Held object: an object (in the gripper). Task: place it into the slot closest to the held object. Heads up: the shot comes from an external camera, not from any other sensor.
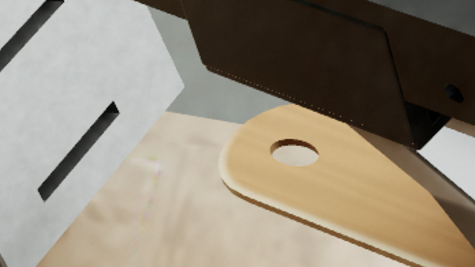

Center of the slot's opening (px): (79, 150)
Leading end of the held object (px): (236, 133)
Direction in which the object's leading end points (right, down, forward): [-0.72, -0.28, 0.63]
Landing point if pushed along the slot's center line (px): (74, 121)
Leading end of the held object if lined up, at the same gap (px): (241, 165)
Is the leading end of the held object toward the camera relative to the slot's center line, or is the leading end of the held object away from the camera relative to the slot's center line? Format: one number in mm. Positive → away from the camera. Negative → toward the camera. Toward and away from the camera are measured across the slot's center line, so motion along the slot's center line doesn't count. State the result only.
-2.0
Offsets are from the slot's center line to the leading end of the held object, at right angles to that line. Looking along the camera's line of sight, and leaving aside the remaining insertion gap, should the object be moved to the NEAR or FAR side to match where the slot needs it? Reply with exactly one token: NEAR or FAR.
FAR
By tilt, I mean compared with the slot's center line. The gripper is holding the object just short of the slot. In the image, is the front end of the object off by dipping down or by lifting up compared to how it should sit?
up
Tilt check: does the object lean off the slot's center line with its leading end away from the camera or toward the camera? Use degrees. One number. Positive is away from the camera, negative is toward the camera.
3
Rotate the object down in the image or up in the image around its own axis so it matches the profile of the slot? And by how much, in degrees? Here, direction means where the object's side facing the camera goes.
Up, 1°
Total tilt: 13°
